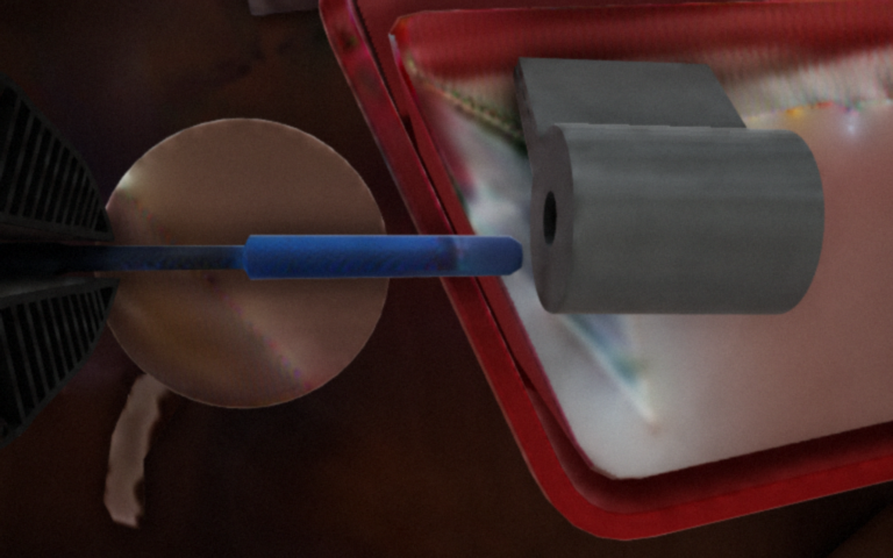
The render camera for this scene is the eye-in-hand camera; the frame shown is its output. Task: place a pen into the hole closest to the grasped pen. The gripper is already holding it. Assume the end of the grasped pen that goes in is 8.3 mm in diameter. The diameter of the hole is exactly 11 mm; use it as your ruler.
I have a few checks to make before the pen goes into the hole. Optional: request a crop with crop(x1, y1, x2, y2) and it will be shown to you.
crop(370, 190, 610, 430)
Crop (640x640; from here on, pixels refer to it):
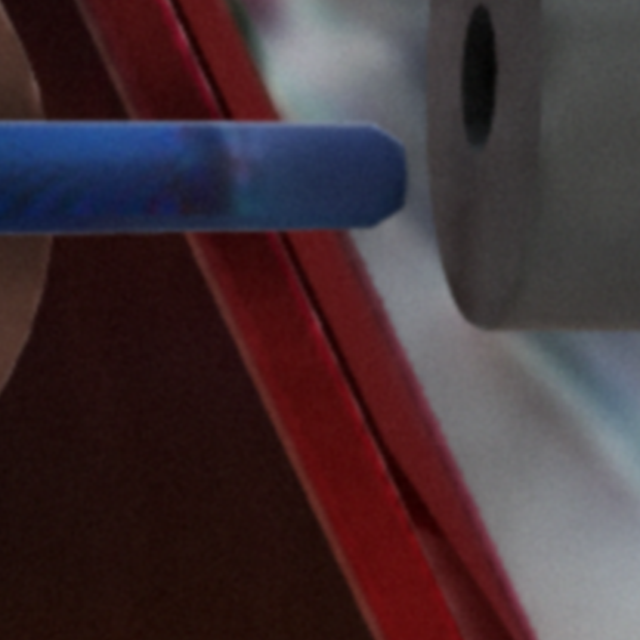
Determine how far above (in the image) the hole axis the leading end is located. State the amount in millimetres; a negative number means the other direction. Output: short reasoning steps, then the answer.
Leading end at (402, 175), hole at (478, 78)
Gap along the axis ≈ 4.4 mm
Pushed straight in, it lands at (460, 176)
Its miss has a component of 97.7 px toward the bottom of the picture
Scale that way ≈ 13.55 px/mm
Offset = 97.7 / 13.55 = 7.2 mm
Answer: -7.2
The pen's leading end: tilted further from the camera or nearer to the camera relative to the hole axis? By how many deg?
5° nearer
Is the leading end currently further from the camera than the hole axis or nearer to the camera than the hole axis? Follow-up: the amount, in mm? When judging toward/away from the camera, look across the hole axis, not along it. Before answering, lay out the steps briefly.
Leading end at (402, 175), hole at (478, 78)
Gap along the axis ≈ 4.4 mm
Pushed straight in, it lands at (460, 176)
Its miss has a component of 16.6 px further from the camera
Scale that way ≈ 3.13 px/mm
Offset = 16.6 / 3.13 = 5.3 mm
Answer: 5.3 mm further
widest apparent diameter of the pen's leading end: 91 px
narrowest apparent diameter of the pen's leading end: 12 px
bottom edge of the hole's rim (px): (477, 154)
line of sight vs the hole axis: 77°
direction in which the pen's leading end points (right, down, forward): [1.00, -0.01, 0.04]
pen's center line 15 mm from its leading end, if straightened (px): (203, 173)
